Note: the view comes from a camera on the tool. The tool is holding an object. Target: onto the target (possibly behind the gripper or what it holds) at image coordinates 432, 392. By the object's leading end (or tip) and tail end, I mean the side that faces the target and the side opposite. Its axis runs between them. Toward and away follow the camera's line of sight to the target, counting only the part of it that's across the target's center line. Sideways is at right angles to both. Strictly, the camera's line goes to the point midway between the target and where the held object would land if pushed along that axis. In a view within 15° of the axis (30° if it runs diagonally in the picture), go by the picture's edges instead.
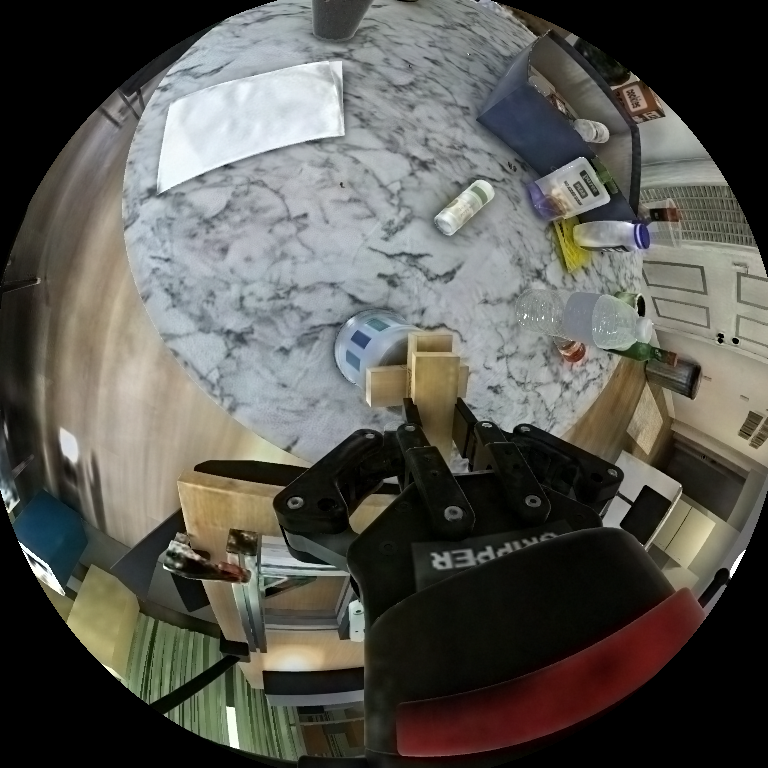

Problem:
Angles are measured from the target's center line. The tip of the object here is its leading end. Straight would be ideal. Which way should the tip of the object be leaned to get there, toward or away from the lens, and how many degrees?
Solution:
Toward the lens, 12°
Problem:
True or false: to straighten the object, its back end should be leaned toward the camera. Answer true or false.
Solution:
false
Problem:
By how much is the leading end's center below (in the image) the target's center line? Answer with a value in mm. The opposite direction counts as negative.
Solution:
10
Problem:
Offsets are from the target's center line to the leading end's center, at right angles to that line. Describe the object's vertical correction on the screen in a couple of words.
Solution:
Move it up
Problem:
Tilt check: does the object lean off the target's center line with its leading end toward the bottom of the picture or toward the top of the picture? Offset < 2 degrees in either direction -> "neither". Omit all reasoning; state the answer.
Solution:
up
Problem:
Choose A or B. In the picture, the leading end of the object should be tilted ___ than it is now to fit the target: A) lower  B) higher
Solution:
A
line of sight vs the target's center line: 33 degrees
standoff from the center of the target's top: 7 mm
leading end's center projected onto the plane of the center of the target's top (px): [425, 406]
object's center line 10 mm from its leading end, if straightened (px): [437, 416]
